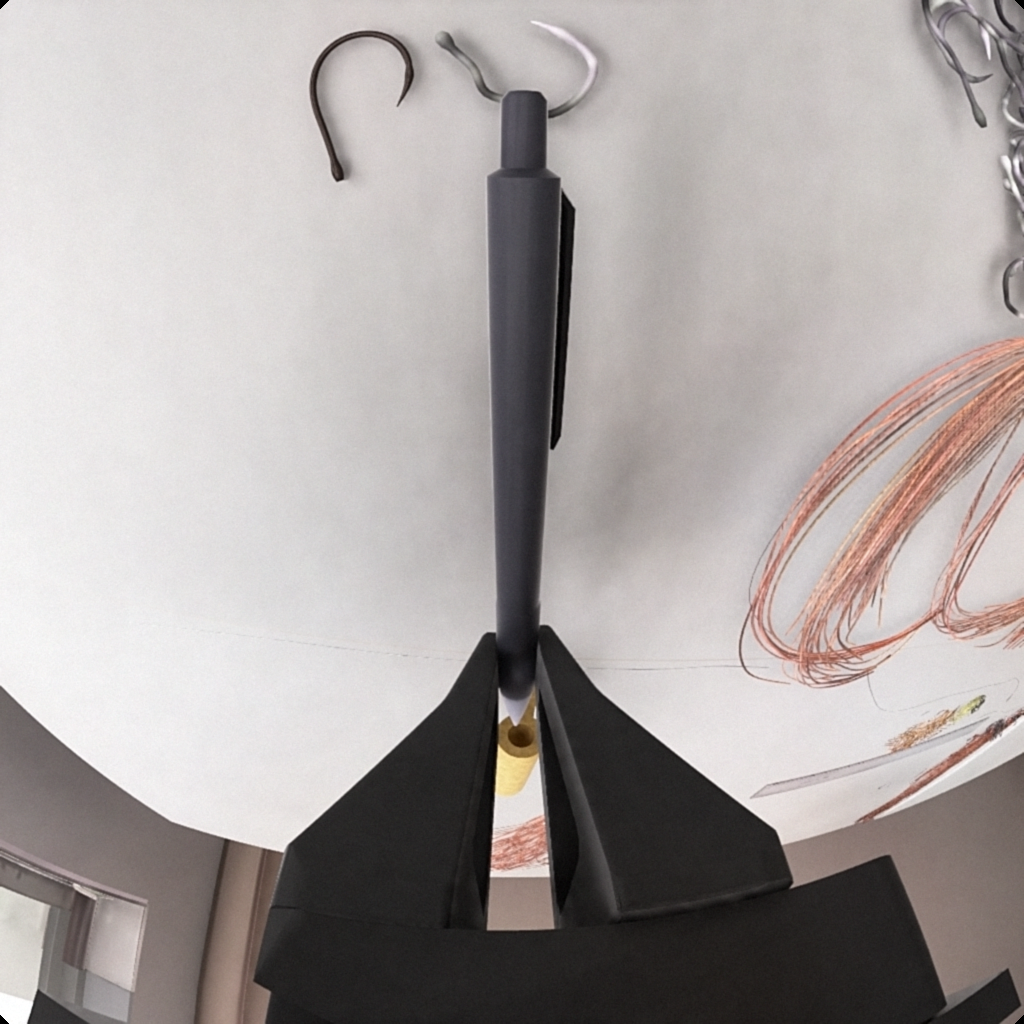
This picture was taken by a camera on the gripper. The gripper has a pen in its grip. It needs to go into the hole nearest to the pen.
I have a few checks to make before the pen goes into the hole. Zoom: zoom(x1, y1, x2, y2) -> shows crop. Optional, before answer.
zoom(450, 650, 570, 770)
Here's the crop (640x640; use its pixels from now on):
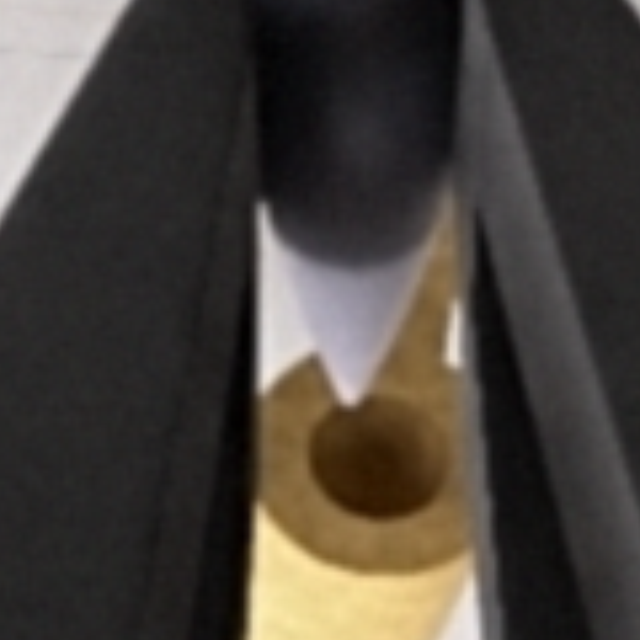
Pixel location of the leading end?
[350, 399]
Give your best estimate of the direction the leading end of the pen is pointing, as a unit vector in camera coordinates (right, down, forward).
[-0.01, 0.75, 0.67]
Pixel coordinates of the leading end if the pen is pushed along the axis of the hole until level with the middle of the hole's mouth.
[330, 462]
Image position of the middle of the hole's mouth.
[379, 456]
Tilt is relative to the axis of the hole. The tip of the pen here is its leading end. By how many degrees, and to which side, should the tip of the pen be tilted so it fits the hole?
6° to the left
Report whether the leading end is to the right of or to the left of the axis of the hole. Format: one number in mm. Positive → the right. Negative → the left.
-2.6
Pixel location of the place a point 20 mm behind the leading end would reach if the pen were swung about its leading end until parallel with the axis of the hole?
[406, 229]
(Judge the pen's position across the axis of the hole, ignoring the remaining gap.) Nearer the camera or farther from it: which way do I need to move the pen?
Farther from it.
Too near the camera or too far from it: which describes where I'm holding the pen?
Too near the camera.
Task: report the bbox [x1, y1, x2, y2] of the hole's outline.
[306, 392, 451, 522]
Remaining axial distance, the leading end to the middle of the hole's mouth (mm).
8.9 mm
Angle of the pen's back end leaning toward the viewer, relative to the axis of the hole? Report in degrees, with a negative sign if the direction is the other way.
3
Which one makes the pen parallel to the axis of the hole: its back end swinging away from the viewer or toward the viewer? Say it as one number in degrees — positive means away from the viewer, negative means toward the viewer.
3
